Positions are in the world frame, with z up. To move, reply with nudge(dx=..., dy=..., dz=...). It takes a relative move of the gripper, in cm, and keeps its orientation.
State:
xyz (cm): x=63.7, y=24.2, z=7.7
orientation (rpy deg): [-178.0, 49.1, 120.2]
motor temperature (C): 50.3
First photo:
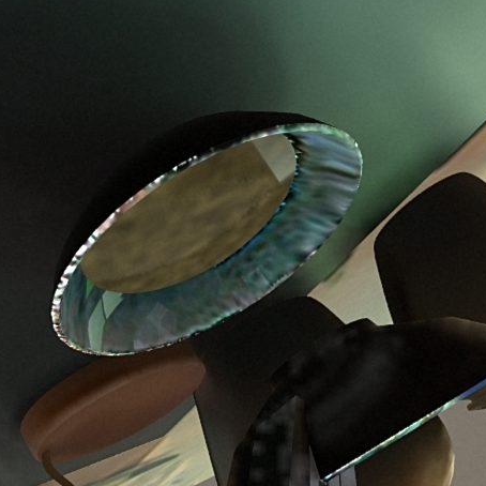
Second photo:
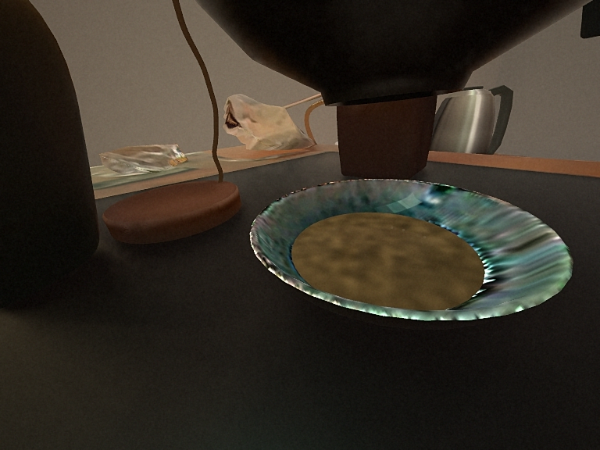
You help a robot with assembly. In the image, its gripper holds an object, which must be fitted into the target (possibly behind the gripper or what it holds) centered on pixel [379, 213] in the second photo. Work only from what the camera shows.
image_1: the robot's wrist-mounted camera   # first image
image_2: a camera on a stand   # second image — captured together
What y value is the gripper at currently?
24.2

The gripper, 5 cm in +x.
nudge(dx=5.0, dy=0.0, dz=0.0)
